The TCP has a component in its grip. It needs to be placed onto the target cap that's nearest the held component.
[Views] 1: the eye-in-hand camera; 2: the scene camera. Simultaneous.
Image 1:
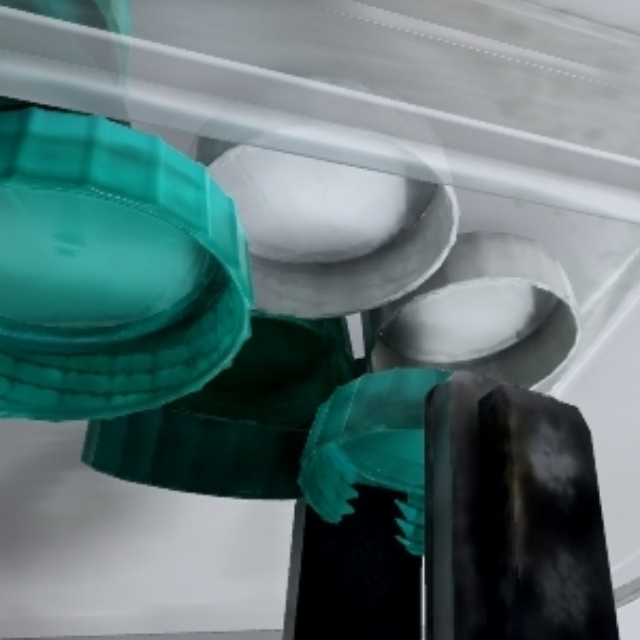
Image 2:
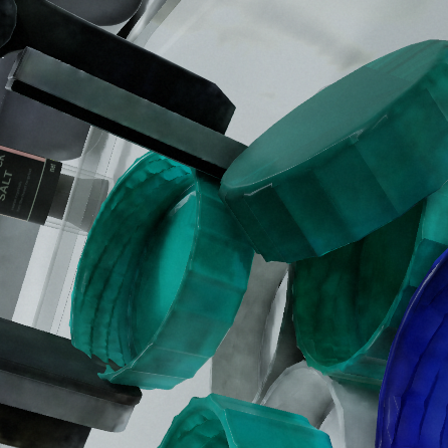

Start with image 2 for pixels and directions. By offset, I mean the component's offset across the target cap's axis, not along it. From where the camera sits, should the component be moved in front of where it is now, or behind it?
behind

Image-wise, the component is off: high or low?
High

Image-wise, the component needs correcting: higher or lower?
Lower

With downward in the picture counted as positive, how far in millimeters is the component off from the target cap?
-5.1 mm

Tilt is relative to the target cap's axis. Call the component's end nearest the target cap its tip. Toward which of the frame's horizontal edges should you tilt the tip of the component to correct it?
Toward the top edge

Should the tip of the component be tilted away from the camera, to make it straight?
No

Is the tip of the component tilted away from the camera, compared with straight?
Yes
